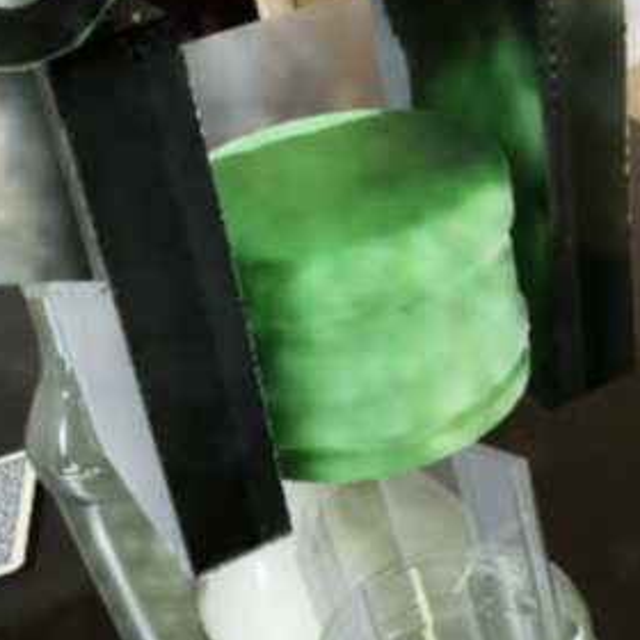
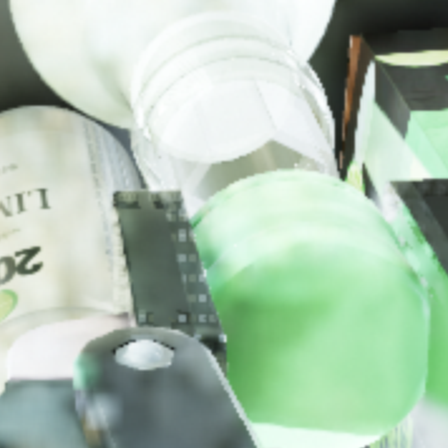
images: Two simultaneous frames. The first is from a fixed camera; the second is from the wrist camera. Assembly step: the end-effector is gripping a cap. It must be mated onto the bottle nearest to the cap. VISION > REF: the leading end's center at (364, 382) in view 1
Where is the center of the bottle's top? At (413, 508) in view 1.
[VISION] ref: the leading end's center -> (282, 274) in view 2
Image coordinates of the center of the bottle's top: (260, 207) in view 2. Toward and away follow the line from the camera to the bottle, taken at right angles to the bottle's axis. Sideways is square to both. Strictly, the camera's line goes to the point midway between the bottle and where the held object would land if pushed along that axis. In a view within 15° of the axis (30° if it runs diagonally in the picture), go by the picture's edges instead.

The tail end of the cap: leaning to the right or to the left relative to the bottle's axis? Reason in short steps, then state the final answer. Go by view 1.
Leading end at (364, 382)
10 mm back along its center line: (340, 265)
If it were straight, that would be at (331, 264)
The difference has a component of 9.0 px to the right
At about 14.0 px/mm, that's 9.0 / 14.0 = 0.6 mm
Its tail end leans asin(0.6 / 10) = 3° that way, so its leading end points to the left
Answer: right
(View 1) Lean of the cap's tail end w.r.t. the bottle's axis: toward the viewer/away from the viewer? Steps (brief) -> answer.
If it were straight, the cap would be seen about 62° from end-on
It's seen about 58° from end-on
Its tail end leans 62 - 58 = 4° toward the viewer, so its leading end points away from the viewer
Answer: toward
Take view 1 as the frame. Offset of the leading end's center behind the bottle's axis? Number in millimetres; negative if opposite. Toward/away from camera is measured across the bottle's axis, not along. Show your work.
View 1: leading end at (364, 382), bottle at (413, 508)
View 2: leading end at (282, 274), bottle at (260, 207)
Let g be the gap along the axis, d the offset away from view 1's camera, and s the offset to the right in view 1
s ≈ -0.9 mm
In view 1 it looks 10.1 mm out along the axis: 0.83 g + 0.56 d = 10.1
In view 2 it looks -0.4 mm across the axis (right is positive): -0.65 d - 0.76 s = -0.4
Solving: g = 11.0 mm, d = 1.7 mm
Answer: 1.7
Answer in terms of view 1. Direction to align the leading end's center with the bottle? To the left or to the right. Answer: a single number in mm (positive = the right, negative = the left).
0.9
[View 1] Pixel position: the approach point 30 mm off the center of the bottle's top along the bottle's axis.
(313, 152)
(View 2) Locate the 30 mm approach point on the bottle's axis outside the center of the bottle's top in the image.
(321, 364)
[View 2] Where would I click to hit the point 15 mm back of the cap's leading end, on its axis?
(309, 344)
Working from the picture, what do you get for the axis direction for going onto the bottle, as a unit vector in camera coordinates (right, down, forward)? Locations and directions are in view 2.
[-0.07, -0.46, 0.88]
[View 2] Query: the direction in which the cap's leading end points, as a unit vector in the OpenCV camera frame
[-0.04, -0.38, 0.92]
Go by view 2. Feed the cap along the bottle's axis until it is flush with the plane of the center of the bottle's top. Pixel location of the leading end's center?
(262, 221)
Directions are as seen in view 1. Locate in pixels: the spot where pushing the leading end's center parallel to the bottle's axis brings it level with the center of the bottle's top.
(399, 500)
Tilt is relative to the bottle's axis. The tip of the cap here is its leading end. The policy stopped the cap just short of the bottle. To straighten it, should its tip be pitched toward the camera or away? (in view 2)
Its tip should be pitched toward the camera.
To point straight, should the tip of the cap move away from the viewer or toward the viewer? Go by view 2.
toward
